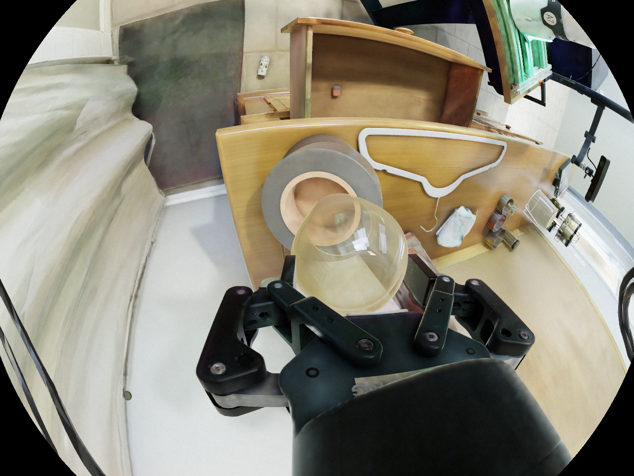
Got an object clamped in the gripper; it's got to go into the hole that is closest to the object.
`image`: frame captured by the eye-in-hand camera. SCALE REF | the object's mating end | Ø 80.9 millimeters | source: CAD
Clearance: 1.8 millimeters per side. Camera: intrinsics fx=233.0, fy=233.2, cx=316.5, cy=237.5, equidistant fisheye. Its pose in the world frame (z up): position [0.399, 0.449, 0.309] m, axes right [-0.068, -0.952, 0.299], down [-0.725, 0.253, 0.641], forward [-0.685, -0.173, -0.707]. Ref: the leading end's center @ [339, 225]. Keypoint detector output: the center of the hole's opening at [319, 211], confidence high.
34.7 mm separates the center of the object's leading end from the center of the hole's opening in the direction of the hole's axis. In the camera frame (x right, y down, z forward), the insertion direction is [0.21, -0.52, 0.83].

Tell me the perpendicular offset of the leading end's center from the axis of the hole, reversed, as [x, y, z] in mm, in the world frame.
[-1.8, 25.0, -13.4]

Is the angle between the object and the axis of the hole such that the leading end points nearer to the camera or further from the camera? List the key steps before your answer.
Leading end at [339, 225]
50 mm back along its center line: [346, 246]
If it were straight, that would be at [331, 253]
The difference has a component of 10.3 px nearer to the camera
At about 0.98 px/mm, that's 10.3 / 0.98 = 10.5 mm
Its tail end leans asin(10.5 / 50) = 12° that way, so its leading end points further from the camera
=> further

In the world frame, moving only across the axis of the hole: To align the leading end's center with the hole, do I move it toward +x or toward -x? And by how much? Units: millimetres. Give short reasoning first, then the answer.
Move to the right ≈ -26.3 mm, along [-0.31, -0.80, 0.52]
Move further from the camera ≈ 10.7 mm, along [-0.93, 0.37, 0.02]
x: -26.3 × -0.31 + 10.7 × -0.93 = -1.8 mm
=> -x, 1.8 mm

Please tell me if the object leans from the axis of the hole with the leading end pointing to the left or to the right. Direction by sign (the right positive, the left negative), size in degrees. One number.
-11

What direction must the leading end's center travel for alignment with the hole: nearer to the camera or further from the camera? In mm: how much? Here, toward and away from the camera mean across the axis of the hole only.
further, 10.7 mm

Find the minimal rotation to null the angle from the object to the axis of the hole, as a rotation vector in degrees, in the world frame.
[-14, -6, 7]
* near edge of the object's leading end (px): [350, 194]
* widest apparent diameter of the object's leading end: 67 px
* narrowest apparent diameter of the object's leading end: 62 px
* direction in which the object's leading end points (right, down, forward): [-0.03, -0.40, 0.92]
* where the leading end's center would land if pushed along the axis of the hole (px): [343, 211]
